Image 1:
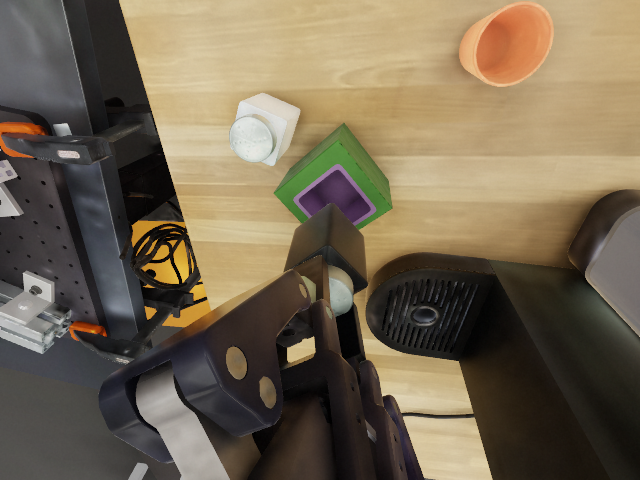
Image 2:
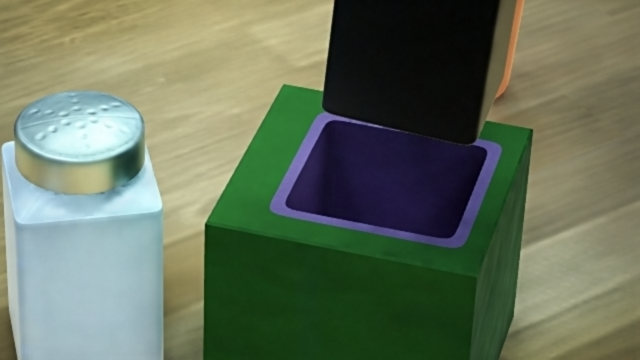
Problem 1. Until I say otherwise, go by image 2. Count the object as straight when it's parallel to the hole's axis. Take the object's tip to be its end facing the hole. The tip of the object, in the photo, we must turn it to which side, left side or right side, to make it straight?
right
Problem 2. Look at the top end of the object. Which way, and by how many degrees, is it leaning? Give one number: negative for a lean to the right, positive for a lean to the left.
-4°
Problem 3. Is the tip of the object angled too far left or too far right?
Too far left
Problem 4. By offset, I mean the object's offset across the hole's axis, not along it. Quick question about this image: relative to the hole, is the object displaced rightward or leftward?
It's displaced rightward.
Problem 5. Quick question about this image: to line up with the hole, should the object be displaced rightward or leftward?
It should be displaced leftward.
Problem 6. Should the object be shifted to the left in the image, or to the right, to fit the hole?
It should be shifted to the left.
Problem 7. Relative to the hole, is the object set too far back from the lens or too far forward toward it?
Too far forward toward the lens, 7.1 mm.
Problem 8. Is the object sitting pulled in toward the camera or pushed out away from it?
Pulled in toward the camera, 7.1 mm.
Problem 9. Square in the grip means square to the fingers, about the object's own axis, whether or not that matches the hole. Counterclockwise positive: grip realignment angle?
-11°
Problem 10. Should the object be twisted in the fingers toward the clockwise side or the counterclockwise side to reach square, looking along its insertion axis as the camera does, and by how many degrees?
the clockwise side, 11 degrees
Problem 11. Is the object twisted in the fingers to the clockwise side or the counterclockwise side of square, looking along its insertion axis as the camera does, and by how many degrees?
the counterclockwise side, 11 degrees
